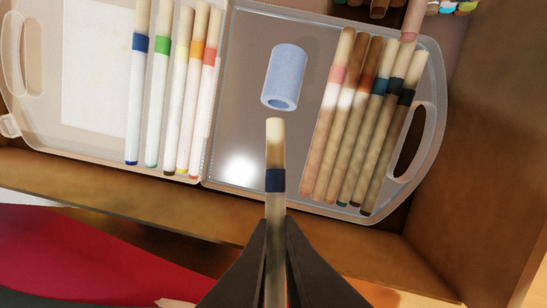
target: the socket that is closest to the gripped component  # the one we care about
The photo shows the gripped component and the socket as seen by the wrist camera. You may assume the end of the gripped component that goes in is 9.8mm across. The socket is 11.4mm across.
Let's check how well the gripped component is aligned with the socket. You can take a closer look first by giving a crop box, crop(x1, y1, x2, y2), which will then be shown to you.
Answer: crop(220, 70, 330, 180)
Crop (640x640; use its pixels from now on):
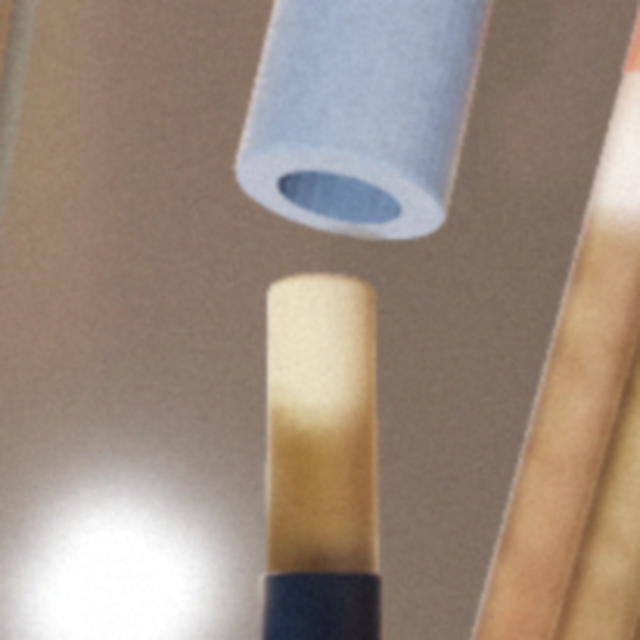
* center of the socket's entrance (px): [339, 198]
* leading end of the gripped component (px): [321, 284]
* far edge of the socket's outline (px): [334, 219]
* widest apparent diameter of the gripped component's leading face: 107 px
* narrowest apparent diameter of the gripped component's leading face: 28 px
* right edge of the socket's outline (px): [402, 213]
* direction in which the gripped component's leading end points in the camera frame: [0.00, -1.00, 0.10]
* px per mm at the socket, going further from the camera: 3.9
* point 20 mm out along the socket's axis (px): [290, 412]
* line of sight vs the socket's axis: 70 deg
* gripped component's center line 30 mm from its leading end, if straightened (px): [247, 607]
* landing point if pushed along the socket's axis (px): [338, 209]
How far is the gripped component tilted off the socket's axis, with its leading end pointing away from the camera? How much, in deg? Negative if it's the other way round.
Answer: -1
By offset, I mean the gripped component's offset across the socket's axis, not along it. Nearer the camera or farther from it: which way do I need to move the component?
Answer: Nearer the camera.
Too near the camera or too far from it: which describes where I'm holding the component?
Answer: Too far from it.
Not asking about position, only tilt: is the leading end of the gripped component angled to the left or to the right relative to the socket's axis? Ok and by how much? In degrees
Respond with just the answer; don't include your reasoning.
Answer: left, 13 deg
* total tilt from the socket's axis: 13 deg
